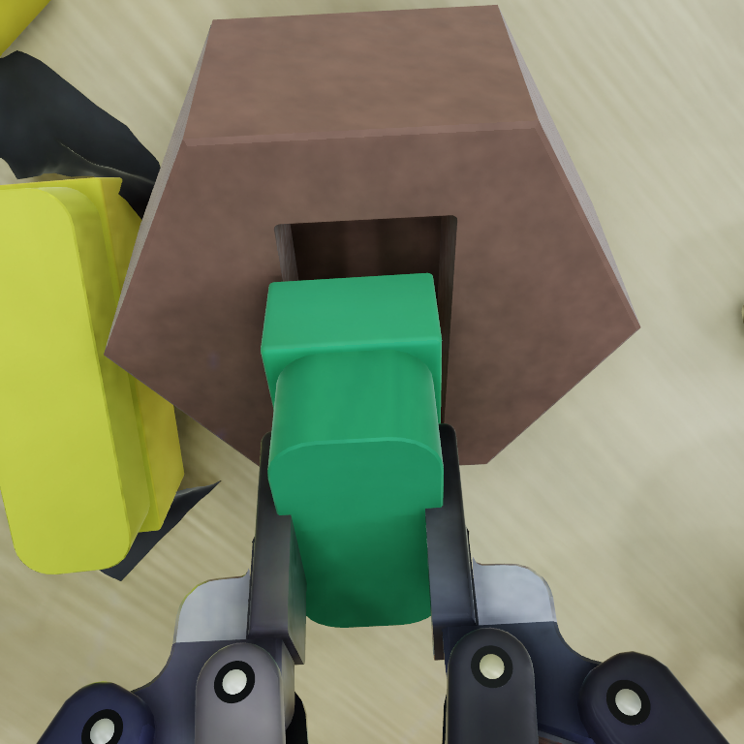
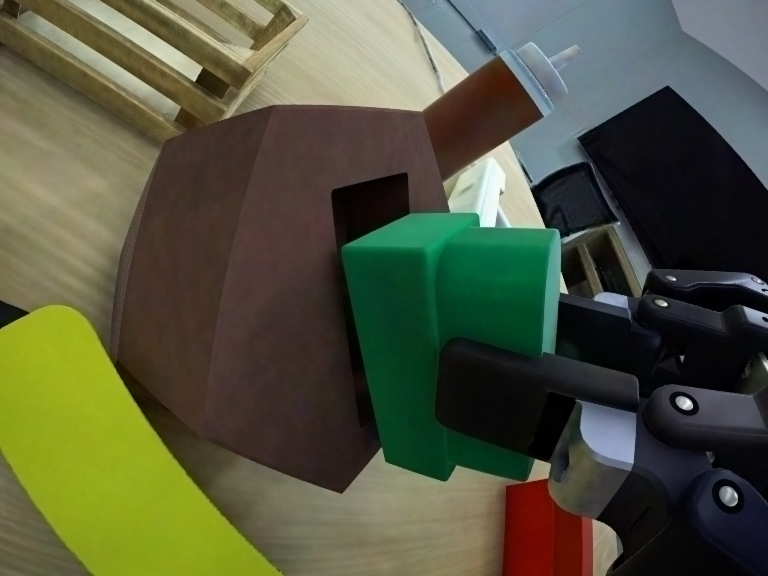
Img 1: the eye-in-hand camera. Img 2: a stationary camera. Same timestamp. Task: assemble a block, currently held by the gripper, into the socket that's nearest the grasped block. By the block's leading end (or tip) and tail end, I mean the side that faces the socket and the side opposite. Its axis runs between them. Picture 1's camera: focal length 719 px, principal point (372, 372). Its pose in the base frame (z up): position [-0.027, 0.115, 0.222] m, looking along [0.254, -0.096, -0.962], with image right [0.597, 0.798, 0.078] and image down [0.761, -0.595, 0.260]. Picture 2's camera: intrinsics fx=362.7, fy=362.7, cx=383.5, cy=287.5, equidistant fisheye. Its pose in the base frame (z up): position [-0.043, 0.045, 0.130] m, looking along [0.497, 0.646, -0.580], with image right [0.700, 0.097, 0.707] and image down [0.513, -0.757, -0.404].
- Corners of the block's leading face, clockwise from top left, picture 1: (267, 282), (433, 272), (432, 478), (307, 485)
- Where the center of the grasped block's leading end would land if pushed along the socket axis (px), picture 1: (360, 373)
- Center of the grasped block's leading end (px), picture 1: (361, 393)

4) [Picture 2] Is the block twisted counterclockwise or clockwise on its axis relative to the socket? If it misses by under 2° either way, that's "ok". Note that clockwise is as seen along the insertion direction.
ok
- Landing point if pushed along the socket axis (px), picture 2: (380, 339)
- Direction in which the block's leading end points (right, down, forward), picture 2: [-0.84, -0.08, 0.54]
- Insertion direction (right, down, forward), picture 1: [-0.04, -0.76, 0.65]

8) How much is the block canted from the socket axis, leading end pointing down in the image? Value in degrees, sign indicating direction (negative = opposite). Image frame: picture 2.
+4

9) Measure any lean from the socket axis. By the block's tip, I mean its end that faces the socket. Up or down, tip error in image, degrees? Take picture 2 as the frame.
Down 4°
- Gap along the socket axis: 5.8 mm

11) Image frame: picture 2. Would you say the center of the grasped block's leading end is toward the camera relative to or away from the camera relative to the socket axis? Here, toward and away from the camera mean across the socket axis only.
Away

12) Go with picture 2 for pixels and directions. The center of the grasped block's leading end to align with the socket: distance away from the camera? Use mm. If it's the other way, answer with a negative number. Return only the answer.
-2.9
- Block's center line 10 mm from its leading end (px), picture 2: (433, 350)
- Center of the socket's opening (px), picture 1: (371, 343)
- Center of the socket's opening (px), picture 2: (383, 303)
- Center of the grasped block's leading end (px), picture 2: (399, 344)

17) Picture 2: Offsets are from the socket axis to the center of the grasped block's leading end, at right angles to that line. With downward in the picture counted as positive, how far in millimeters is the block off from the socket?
+9.7 mm

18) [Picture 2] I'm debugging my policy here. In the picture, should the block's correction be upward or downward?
Upward

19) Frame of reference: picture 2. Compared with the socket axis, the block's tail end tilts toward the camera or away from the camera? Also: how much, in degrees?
3° toward

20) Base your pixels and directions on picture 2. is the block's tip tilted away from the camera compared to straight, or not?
yes
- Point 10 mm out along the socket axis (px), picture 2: (417, 309)
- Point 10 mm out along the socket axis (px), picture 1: (373, 379)

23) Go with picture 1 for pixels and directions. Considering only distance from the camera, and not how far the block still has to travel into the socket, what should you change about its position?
Move it closer to the camera

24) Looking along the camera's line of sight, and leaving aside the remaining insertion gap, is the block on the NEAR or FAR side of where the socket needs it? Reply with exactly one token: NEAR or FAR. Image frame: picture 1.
FAR
